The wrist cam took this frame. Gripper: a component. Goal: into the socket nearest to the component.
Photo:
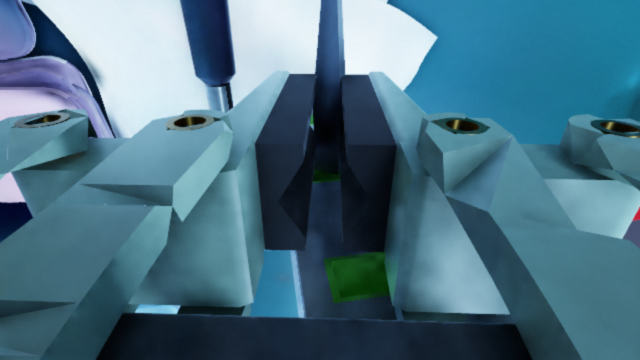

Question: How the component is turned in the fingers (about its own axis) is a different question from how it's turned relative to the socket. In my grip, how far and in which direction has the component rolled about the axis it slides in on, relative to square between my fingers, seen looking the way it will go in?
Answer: 26.3° clockwise

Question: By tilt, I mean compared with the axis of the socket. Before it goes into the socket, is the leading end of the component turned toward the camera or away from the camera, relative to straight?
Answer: toward

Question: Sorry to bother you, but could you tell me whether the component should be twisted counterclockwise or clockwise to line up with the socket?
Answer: Counterclockwise

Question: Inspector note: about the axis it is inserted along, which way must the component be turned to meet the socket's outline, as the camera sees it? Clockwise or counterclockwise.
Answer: counterclockwise
